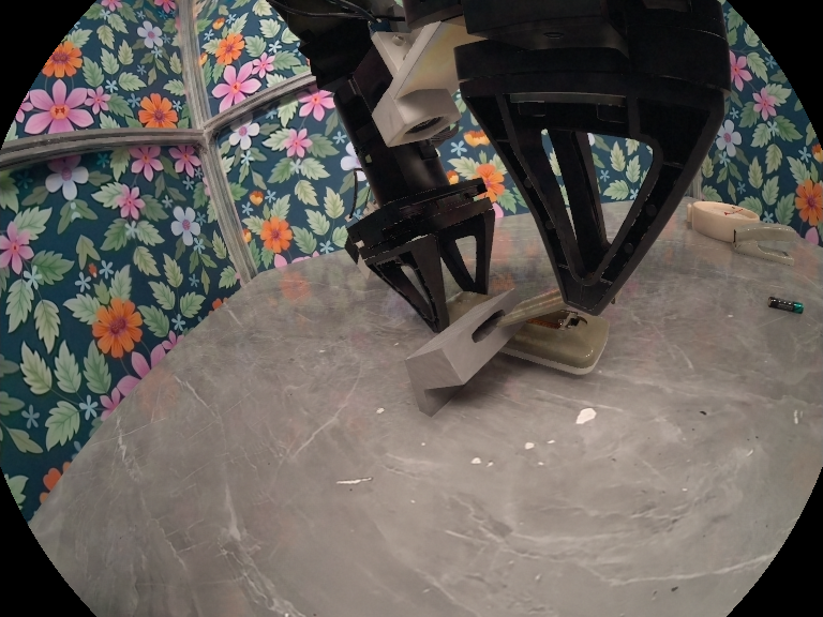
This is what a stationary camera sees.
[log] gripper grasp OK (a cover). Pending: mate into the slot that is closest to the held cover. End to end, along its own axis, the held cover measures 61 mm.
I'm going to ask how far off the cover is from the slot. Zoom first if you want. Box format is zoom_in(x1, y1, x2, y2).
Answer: zoom_in(460, 250, 600, 390)
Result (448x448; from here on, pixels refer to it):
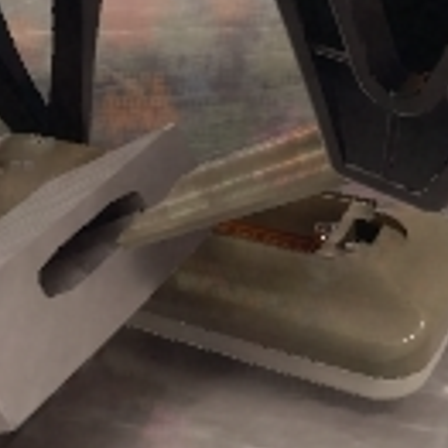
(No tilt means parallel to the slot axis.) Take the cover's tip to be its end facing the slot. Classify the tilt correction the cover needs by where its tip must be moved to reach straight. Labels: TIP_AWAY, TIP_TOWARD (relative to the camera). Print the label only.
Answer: TIP_TOWARD
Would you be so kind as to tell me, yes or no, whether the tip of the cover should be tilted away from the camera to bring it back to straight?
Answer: No
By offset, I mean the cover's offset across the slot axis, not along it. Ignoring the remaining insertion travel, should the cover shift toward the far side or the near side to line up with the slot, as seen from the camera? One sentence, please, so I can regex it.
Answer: It should shift toward the near side.
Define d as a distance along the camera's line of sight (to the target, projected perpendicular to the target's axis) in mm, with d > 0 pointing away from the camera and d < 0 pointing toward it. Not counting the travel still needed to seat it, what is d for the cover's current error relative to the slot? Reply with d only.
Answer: 11
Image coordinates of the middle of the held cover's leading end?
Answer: [157, 208]
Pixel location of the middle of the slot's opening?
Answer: [95, 241]
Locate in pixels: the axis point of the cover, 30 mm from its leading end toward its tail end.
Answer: [304, 159]
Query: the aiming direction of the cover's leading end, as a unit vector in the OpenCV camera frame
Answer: [-0.41, 0.23, 0.88]
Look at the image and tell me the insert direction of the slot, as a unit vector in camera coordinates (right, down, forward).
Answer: [-0.46, 0.29, 0.84]
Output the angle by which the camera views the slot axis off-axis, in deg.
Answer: 44°
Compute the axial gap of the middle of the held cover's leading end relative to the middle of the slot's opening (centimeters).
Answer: 0.5 cm
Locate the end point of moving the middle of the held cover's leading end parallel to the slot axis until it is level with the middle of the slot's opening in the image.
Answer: [137, 216]
